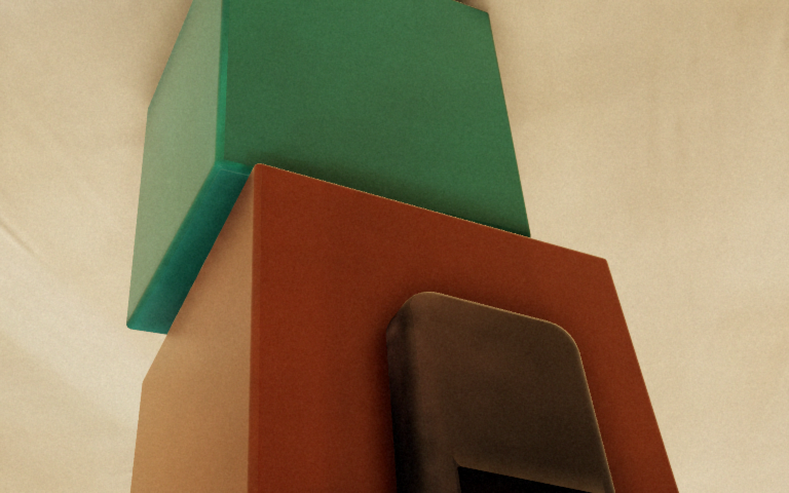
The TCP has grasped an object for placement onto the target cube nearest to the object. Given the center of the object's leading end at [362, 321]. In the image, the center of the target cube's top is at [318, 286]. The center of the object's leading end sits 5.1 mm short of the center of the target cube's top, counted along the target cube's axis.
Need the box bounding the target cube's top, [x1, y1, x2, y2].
[123, 161, 535, 369]
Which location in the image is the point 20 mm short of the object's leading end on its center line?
[373, 449]
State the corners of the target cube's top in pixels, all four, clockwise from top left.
[217, 161], [535, 239], [386, 369], [123, 329]
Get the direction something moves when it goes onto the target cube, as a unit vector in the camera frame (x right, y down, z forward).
[-0.07, -0.84, 0.53]
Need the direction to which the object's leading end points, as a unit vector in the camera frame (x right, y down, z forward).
[-0.09, -0.77, 0.64]
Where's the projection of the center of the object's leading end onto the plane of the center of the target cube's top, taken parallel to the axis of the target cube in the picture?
[361, 290]
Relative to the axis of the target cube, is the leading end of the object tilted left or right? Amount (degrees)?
Left, 1°
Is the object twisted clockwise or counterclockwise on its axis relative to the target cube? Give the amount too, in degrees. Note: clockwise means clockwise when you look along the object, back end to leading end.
0°
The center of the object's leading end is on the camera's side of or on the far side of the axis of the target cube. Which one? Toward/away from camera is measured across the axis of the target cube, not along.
Far side
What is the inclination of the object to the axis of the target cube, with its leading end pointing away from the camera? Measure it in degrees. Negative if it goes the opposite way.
7
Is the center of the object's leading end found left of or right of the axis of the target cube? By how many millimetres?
Right, 6.1 mm
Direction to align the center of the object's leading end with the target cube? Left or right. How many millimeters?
Left, 6.1 mm
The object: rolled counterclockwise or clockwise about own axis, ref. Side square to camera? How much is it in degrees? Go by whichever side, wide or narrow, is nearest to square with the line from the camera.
Clockwise, 28°
